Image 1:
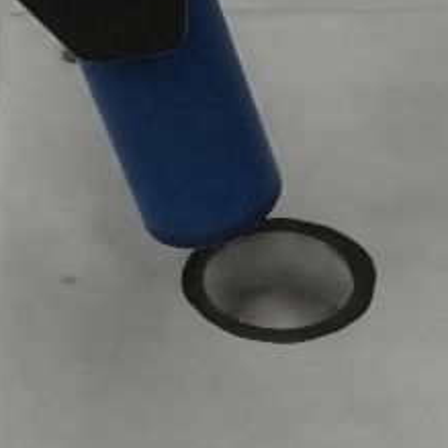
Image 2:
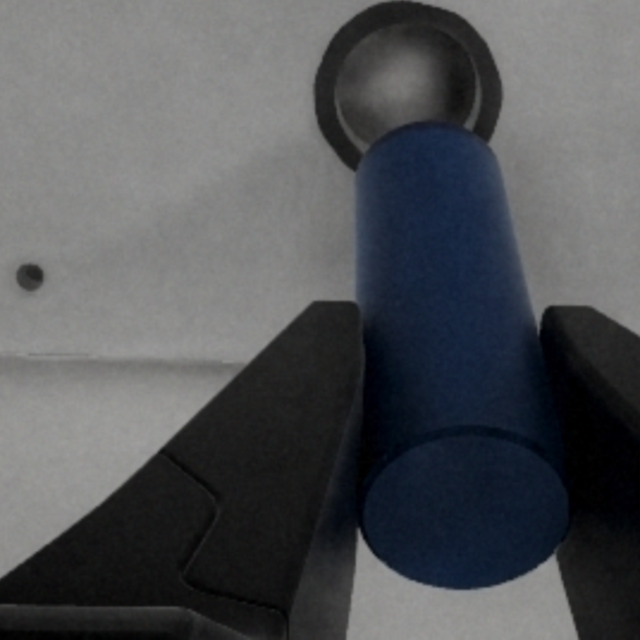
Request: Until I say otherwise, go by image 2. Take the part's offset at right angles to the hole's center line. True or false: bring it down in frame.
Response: False
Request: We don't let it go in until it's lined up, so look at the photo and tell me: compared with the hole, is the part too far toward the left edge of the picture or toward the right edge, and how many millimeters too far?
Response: Toward the right edge, 2 mm
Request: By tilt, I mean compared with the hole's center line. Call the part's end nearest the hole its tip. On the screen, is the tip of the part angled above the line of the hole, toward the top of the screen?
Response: Yes
